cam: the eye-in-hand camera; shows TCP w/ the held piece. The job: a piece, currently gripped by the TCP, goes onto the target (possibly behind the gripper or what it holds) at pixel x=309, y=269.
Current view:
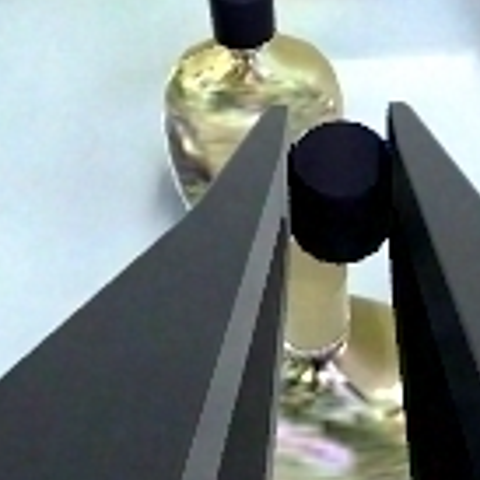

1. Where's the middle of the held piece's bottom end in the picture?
(340, 220)

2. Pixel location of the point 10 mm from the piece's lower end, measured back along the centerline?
(340, 175)

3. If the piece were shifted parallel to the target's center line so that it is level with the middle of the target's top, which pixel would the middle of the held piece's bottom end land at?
(342, 257)

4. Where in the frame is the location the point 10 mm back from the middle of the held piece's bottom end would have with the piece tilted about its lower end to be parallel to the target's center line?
(338, 173)
